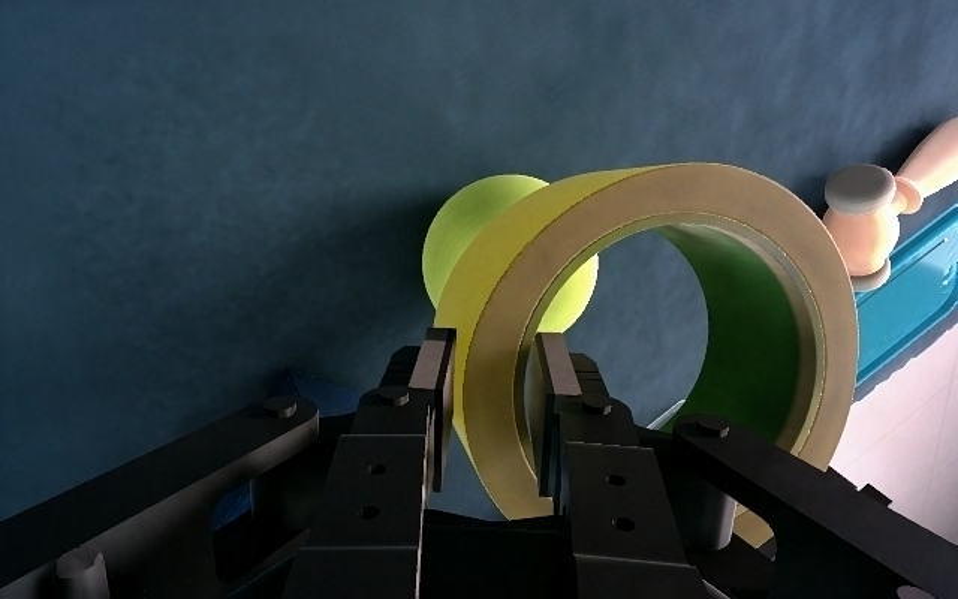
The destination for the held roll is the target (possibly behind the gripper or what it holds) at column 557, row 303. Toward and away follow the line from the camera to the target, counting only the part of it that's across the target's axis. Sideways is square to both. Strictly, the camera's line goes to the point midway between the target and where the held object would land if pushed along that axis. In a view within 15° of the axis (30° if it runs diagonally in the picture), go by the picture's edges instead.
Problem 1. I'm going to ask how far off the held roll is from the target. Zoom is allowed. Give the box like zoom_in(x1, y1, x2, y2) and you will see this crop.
zoom_in(280, 140, 720, 580)
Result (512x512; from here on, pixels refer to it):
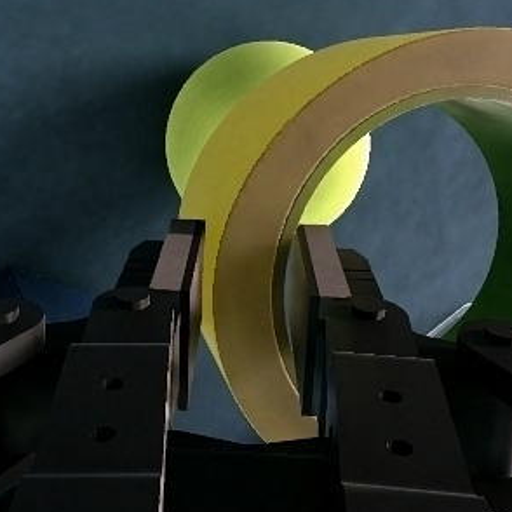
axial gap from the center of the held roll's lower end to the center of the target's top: 23 mm
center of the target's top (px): [322, 191]

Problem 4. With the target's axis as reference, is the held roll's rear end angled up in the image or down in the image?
up

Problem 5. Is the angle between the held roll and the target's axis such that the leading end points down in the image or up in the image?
down
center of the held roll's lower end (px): [370, 231]
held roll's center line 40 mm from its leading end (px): [441, 270]

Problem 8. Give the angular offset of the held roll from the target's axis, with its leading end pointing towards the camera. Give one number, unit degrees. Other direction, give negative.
-26

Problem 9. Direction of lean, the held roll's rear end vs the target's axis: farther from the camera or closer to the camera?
closer
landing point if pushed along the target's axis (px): [323, 191]
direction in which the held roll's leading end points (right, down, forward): [-0.21, -0.15, 0.97]
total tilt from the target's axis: 27°
